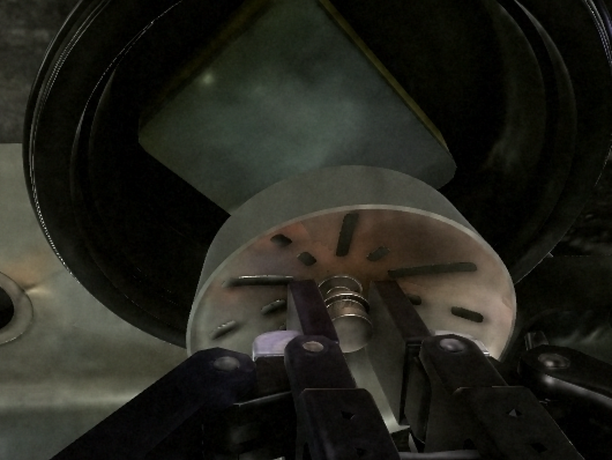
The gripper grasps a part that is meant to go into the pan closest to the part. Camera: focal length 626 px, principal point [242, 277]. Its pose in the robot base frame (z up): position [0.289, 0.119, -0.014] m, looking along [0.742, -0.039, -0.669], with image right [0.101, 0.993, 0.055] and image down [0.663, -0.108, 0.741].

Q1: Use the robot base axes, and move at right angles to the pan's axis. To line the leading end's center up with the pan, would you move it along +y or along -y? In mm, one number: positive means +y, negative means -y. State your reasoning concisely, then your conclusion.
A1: Move right ≈ -0.1 mm, along [-0.14, 0.99, 0.00]
Move to the far side ≈ -6.7 mm, along [0.99, 0.14, 0.00]
y: -0.1 × 0.99 + -6.7 × 0.14 = -1.0 mm
Final answer: -1.0
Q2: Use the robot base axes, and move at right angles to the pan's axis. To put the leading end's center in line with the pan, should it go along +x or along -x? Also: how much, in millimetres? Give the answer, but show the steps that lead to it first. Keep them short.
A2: Move right ≈ -0.1 mm, along [-0.14, 0.99, 0.00]
Move to the far side ≈ -6.7 mm, along [0.99, 0.14, 0.00]
x: -0.1 × -0.14 + -6.7 × 0.99 = -6.6 mm
Final answer: 6.6 mm -x
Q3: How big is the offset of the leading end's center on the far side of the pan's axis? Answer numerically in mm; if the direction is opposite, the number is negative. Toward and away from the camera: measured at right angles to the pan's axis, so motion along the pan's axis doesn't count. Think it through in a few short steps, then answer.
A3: Leading end at [336, 285], pan at [320, 208]
Gap along the axis ≈ 26.1 mm
Pushed straight in, it lands at [323, 223]
Its miss has a component of 15.5 px to the far side
Scale that way ≈ 2.31 px/mm
Offset = 15.5 / 2.31 = 6.7 mm
Final answer: 6.7
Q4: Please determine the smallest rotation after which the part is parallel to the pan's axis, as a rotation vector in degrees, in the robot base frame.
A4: [-1, 9, 0]
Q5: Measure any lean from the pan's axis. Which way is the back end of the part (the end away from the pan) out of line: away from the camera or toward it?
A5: Toward it
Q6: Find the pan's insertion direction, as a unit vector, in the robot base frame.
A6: [0.00, 0.00, -1.00]
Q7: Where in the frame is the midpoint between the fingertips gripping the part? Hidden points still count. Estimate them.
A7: [341, 315]
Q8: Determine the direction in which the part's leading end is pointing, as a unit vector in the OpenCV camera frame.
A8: [-0.03, -0.63, 0.78]
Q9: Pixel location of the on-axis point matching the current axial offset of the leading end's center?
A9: [332, 270]
